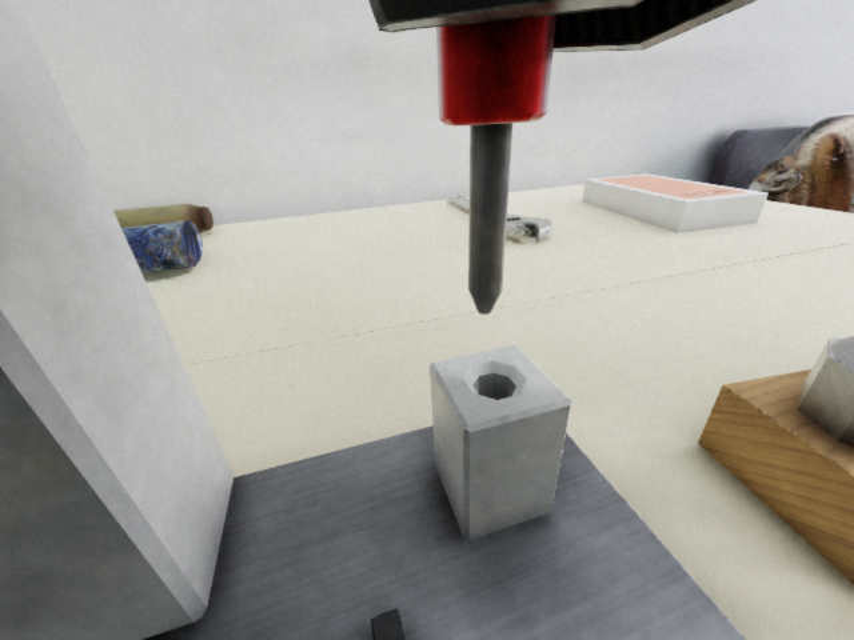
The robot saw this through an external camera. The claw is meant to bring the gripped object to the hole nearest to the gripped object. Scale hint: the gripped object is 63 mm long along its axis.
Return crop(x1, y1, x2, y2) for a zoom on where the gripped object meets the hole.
crop(330, 90, 700, 460)
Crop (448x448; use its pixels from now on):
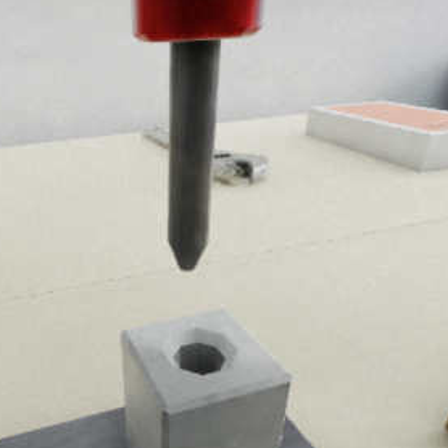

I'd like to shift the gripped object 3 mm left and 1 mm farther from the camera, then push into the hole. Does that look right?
Not yet. That move goes the wrong way. Move the gripped object 3 mm right and 1 mm farther from the camera. Then push it straight in.

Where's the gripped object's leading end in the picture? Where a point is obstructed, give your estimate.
[187, 268]

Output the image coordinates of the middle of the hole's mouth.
[199, 349]

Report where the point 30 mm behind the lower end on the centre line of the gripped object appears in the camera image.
[194, 65]

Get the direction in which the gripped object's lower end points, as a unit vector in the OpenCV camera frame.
[0.05, 0.87, 0.49]

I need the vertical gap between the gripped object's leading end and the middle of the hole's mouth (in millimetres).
17 mm

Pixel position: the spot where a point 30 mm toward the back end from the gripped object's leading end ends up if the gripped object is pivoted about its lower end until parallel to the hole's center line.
[192, 65]
